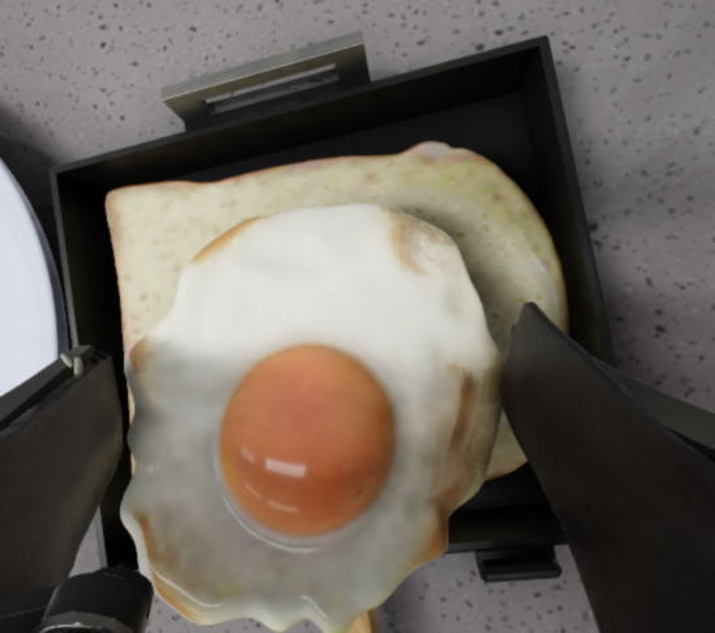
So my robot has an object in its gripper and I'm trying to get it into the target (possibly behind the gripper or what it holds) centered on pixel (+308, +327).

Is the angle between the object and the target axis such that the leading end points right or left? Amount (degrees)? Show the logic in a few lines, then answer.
Leading end at [311, 400]
10 mm back along its center line: [308, 395]
If it were straight, that would be at [303, 405]
The difference has a component of 5.0 px right
At about 4.44 px/mm, that's 5.0 / 4.44 = 1.1 mm
Its tail end leans asin(1.1 / 10) = 6° that way, so its leading end points left
Answer: left, 6°
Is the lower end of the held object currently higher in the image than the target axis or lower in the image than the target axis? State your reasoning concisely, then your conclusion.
Leading end at [311, 400], target at [308, 327]
Gap along the axis ≈ 28.2 mm
Pushed straight in, it lands at [330, 389]
Its miss has a component of 62.5 px down in the image
Scale that way ≈ 3.44 px/mm
Offset = 62.5 / 3.44 = 18.2 mm
Answer: lower
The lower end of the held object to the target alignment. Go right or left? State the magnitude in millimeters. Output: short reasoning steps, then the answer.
Leading end at [311, 400], target at [308, 327]
Gap along the axis ≈ 28.2 mm
Pushed straight in, it lands at [330, 389]
Its miss has a component of 21.0 px right
Scale that way ≈ 3.38 px/mm
Offset = 21.0 / 3.38 = 6.2 mm
Answer: left, 6.2 mm
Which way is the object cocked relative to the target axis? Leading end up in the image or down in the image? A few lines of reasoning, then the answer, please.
Leading end at [311, 400]
10 mm back along its center line: [308, 395]
If it were straight, that would be at [303, 405]
The difference has a component of 9.9 px up in the image
At about 4.55 px/mm, that's 9.9 / 4.55 = 2.2 mm
Its tail end leans asin(2.2 / 10) = 13° that way, so its leading end points down in the image
Answer: down
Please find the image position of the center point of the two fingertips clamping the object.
[305, 371]
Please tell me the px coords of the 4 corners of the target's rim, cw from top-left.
[54, 172], [540, 44], [641, 529], [107, 573]
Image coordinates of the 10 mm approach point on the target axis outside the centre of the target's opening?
[301, 326]
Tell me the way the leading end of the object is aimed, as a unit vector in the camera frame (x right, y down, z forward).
[0.11, 0.26, 0.96]
